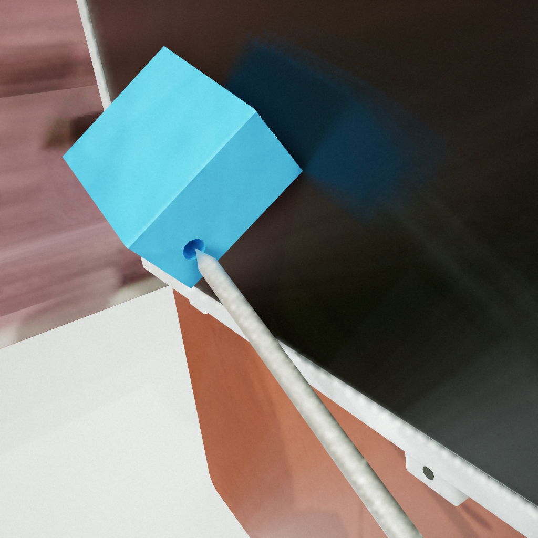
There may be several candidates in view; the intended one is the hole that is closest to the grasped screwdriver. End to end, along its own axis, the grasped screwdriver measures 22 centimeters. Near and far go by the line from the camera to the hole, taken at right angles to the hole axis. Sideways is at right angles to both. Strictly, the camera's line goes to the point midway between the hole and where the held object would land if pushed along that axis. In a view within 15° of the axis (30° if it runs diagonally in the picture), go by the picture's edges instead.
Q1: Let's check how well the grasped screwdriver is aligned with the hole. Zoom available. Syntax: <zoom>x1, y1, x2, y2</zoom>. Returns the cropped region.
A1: <zoom>170, 210, 280, 320</zoom>
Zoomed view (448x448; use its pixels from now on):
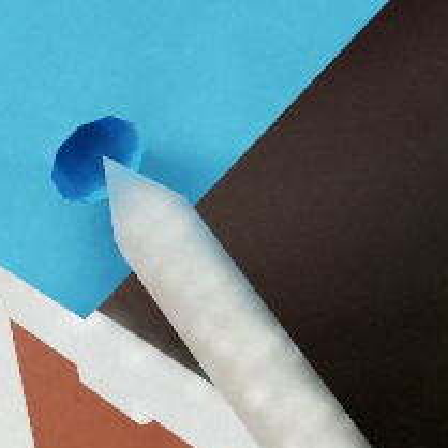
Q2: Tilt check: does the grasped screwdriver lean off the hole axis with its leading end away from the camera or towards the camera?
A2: Towards
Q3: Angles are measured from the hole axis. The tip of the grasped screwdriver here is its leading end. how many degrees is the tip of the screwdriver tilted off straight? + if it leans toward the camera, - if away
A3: +9°
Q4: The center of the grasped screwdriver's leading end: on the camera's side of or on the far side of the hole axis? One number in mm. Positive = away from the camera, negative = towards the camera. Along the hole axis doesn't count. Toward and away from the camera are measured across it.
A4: 0
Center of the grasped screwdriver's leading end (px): x=102, y=155
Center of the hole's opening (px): x=98, y=160
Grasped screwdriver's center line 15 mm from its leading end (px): x=235, y=338
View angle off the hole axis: 44 degrees
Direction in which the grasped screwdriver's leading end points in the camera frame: [-0.54, -0.67, 0.50]
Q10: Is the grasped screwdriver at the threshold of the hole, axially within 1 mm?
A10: Yes
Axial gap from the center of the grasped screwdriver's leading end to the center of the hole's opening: 0 mm
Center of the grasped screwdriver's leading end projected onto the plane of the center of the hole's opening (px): x=102, y=155
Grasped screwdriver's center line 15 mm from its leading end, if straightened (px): x=232, y=306
